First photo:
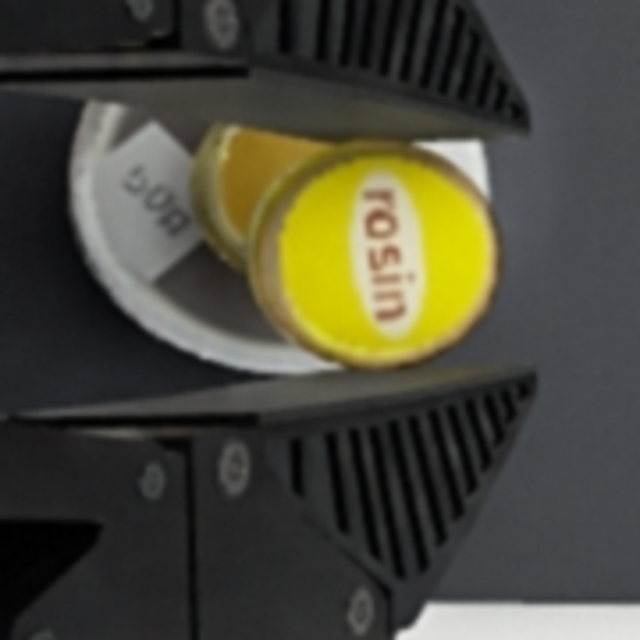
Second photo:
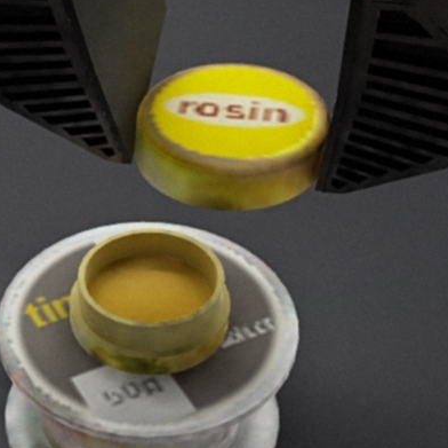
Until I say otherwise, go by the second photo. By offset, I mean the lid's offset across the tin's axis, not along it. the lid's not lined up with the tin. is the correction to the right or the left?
to the left

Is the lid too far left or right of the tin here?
right

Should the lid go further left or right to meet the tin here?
left
